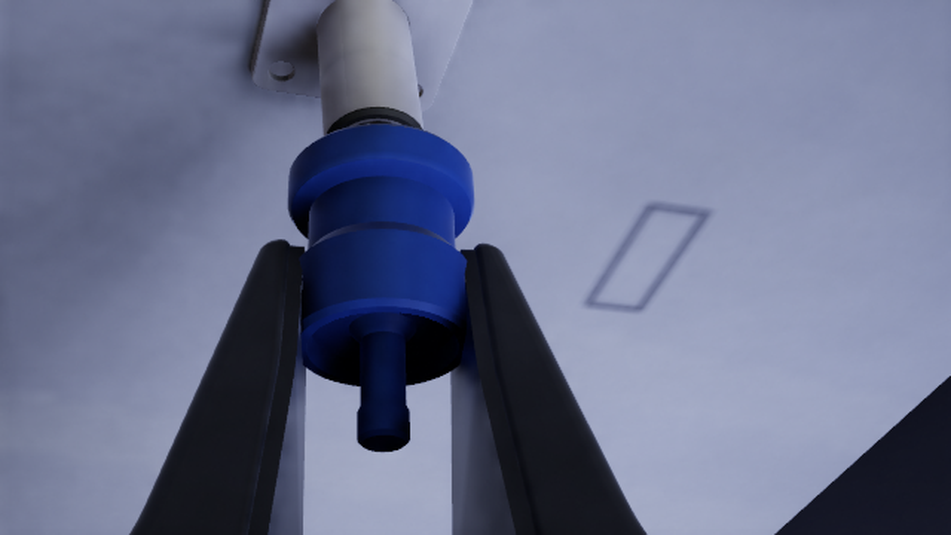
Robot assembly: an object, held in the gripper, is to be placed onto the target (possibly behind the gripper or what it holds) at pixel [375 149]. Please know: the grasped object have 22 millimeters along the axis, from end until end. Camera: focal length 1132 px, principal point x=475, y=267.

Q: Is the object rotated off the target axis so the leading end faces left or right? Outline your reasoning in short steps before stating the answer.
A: Leading end at x=381, y=178
20 mm back along its center line: x=383, y=419
If it were straight, that would be at x=404, y=400
The difference has a component of 23.3 px left
At about 15.21 px/mm, that's 23.3 / 15.21 = 1.5 mm
Its back end leans asin(1.5 / 20) = 4° that way, so its leading end points right
So: Right

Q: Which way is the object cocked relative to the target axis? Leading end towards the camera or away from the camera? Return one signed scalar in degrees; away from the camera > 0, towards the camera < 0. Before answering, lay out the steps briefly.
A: If it were straight, the object would be seen about 47° from end-on
It's seen about 54° from end-on
Its back end leans 54 - 47 = 7° away from the camera, so its leading end points towards the camera
So: -7

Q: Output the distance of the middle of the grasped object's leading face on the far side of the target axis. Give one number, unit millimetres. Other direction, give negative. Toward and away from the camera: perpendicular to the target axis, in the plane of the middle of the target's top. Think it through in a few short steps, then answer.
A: Leading end at x=381, y=178, target at x=375, y=149
Gap along the axis ≈ 6.4 mm
Pushed straight on, it lands at x=375, y=120
Its miss has a component of 29.1 px towards the camera
Scale that way ≈ 8.91 px/mm
Offset = 29.1 / 8.91 = 3.3 mm
So: -3.3

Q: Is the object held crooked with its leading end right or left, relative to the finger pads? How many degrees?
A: 0°

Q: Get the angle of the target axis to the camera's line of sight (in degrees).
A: 45°

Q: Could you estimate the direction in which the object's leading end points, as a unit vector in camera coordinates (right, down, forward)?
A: [-0.05, -0.85, 0.53]
